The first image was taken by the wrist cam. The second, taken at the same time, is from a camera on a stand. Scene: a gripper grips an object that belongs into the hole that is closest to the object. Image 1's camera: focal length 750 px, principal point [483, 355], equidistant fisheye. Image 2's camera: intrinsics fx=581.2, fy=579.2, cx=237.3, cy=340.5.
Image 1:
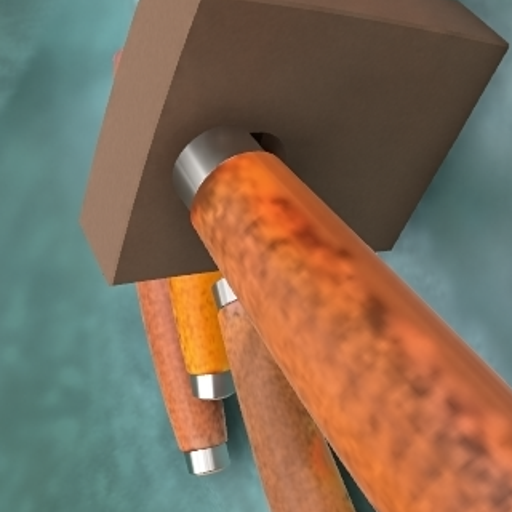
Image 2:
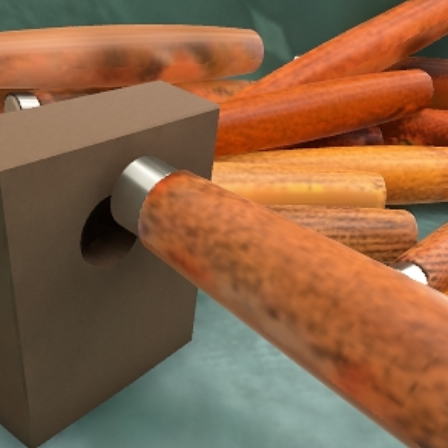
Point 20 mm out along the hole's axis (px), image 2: [174, 267]
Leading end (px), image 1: [209, 158]

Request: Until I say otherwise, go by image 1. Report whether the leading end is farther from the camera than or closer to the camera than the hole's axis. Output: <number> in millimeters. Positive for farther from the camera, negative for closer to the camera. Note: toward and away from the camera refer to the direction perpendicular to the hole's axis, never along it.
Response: -11

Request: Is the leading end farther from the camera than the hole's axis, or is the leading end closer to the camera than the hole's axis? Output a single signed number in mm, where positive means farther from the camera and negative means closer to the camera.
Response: -11
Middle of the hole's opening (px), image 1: [243, 172]
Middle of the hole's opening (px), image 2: [112, 231]

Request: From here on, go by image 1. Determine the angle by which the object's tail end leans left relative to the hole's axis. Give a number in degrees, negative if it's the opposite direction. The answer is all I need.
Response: -3

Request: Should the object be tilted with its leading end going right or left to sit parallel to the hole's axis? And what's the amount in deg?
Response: Right, 3°
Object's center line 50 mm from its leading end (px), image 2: [308, 297]
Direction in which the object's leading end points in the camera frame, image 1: [-0.64, -0.72, 0.28]

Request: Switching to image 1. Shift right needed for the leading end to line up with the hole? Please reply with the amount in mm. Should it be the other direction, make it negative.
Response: +4

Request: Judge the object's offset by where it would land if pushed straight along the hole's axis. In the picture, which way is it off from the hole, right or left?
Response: left
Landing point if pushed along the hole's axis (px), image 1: [206, 152]
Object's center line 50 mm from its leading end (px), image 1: [360, 348]
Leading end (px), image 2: [133, 188]
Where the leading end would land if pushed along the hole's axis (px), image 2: [128, 185]
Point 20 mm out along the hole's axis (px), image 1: [289, 236]

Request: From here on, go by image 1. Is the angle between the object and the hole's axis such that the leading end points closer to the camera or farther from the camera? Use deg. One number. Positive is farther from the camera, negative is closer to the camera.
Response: -3

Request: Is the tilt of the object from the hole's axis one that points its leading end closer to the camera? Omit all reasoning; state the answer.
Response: Yes

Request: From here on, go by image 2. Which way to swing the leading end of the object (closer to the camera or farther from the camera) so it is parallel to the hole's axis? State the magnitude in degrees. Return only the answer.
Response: Farther, 2°

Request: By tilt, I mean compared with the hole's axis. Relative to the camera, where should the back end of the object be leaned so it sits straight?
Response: Toward the camera

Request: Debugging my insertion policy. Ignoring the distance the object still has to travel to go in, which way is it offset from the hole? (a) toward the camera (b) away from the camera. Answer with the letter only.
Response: a
